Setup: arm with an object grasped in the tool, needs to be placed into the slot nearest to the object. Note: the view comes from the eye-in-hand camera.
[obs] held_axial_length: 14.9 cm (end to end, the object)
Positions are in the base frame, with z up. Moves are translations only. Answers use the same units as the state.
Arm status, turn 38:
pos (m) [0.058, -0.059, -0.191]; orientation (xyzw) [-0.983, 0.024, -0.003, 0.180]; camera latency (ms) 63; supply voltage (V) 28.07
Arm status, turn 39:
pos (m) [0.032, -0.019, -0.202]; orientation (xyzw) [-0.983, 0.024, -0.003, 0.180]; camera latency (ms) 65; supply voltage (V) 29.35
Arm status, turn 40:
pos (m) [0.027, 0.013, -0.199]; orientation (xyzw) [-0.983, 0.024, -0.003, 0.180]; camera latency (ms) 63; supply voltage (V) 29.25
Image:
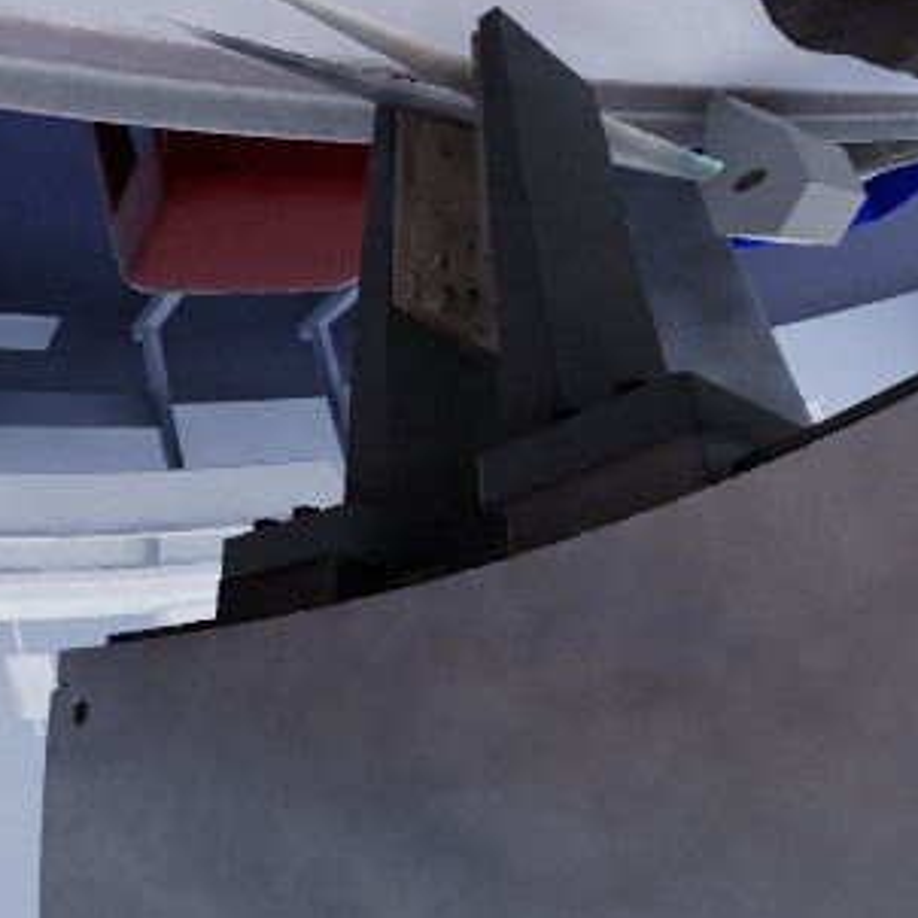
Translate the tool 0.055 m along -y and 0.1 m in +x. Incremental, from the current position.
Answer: [0.100, -0.055, 0.000]

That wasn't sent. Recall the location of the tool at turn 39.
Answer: [0.032, -0.019, -0.202]
